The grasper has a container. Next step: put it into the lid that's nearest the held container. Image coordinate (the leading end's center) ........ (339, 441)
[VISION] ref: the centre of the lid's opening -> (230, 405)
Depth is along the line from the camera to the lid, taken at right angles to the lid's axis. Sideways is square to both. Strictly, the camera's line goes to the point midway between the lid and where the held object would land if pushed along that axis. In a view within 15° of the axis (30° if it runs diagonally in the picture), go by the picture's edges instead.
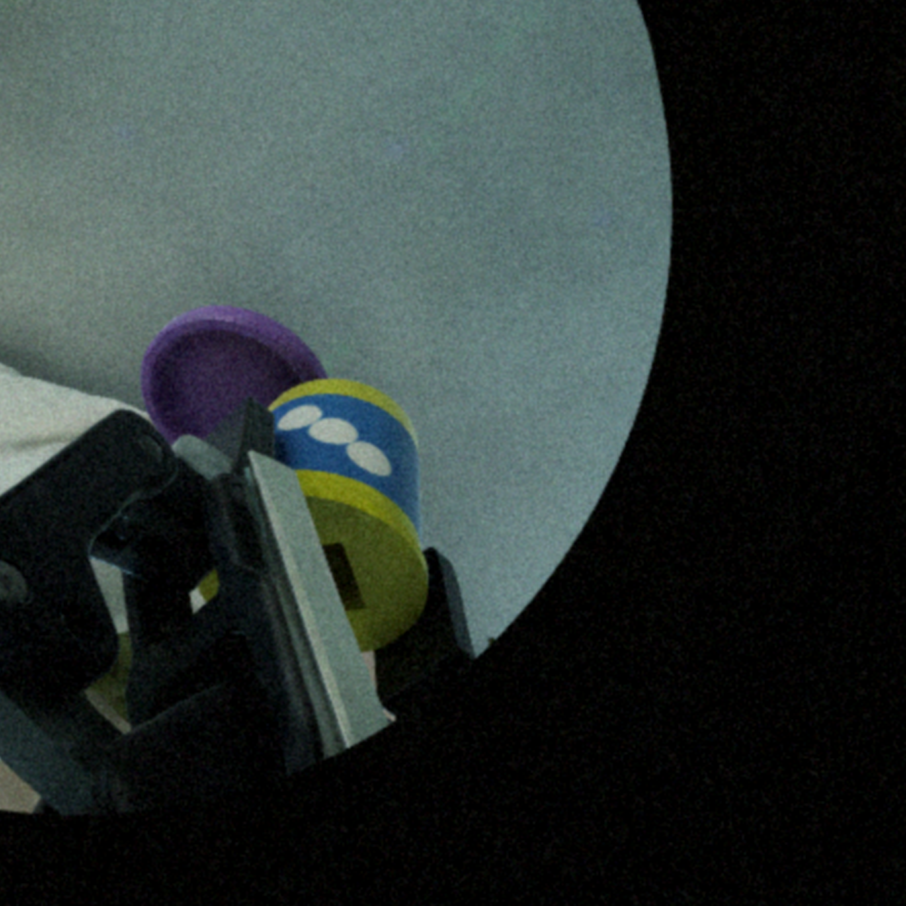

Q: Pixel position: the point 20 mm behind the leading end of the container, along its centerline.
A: (328, 493)
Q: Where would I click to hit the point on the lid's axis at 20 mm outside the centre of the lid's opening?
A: (200, 449)
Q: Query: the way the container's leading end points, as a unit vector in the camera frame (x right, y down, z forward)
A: [0.09, -0.41, 0.91]
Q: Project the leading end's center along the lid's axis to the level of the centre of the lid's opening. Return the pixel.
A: (344, 430)
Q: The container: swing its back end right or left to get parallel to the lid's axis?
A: Left
